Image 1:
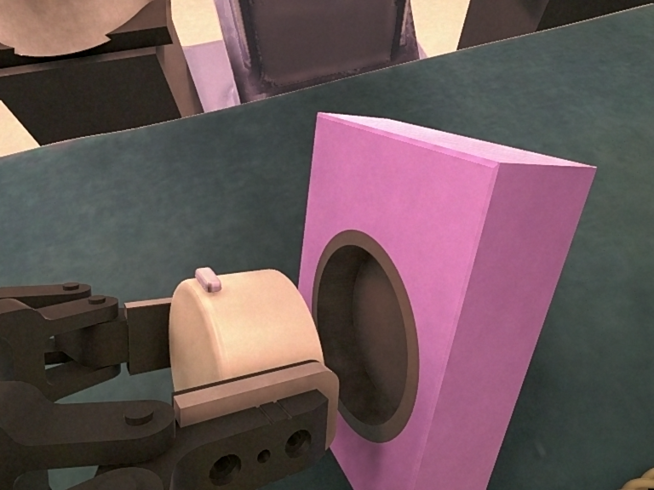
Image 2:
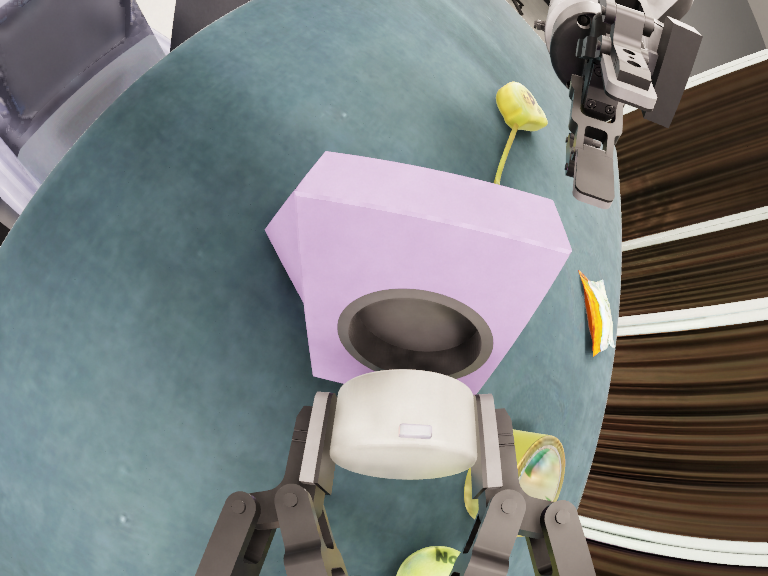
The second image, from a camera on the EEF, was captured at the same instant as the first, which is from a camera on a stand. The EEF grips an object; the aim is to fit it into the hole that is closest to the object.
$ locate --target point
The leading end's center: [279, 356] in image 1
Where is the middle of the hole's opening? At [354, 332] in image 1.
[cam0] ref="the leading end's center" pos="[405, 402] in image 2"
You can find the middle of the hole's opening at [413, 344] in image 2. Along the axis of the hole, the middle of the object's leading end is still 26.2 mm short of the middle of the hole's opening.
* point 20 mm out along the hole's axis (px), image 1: [298, 341]
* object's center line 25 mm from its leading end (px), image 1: [198, 376]
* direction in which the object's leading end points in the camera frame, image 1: [0.84, -0.08, 0.54]
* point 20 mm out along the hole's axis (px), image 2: [407, 384]
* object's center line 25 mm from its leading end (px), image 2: [403, 461]
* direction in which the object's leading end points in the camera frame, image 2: [0.06, -0.72, 0.69]
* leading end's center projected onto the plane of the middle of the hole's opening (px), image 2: [414, 349]
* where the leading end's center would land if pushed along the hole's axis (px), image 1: [353, 344]

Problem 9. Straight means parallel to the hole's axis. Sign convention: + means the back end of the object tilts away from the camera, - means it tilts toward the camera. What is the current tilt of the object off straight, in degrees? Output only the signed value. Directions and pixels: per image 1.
-6

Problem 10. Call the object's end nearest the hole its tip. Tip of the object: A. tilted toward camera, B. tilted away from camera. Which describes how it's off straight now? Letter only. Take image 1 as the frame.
B

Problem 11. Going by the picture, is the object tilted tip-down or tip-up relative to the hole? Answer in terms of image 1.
tip-up

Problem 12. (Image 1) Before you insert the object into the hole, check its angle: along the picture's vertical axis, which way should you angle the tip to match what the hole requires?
Down

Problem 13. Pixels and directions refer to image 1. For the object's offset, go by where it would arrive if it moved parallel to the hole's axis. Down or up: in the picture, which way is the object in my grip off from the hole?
down

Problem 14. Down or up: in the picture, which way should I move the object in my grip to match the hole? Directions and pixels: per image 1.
up
